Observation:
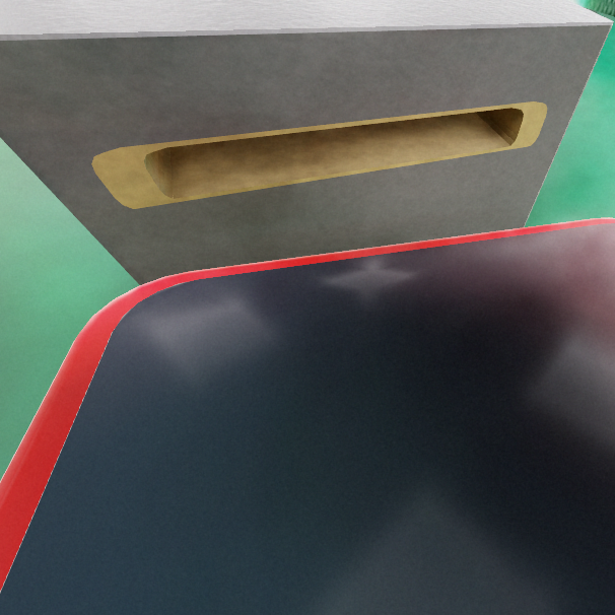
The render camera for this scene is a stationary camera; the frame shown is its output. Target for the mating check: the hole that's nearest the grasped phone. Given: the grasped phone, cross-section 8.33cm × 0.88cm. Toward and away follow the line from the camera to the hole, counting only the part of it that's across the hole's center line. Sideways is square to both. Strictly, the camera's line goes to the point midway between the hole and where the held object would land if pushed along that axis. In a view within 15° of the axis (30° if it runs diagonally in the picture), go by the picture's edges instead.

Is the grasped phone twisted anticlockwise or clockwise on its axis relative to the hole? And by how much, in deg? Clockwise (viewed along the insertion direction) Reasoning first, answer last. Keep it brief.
Across its leading end, its midline runs from (161, 296) to (603, 231)
Matched to the hole, that would run from (166, 303) to (606, 225)
So it's rolled about 2° clockwise
=> Clockwise, 2°

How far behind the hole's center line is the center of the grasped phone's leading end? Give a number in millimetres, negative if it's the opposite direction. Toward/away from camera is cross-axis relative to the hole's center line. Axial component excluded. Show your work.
Leading end at (423, 258), hole at (367, 147)
Gap along the axis ≈ 37.6 mm
Pushed straight in, it lands at (352, 141)
Its miss has a component of 14.4 px toward the viewer
Scale that way ≈ 4.42 px/mm
Offset = 14.4 / 4.42 = 3.3 mm
=> -3.3

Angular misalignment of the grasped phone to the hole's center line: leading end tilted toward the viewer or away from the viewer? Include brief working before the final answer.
If it were straight, the grasped phone would be seen about 51° from end-on
It's seen about 39° from end-on
Its back end leans 51 - 39 = 12° toward the viewer, so its leading end points away from the viewer
=> Away

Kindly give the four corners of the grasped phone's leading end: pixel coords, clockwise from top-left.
(144, 270), (613, 211), (593, 250), (176, 318)

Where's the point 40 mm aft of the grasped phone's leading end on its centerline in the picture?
(584, 529)
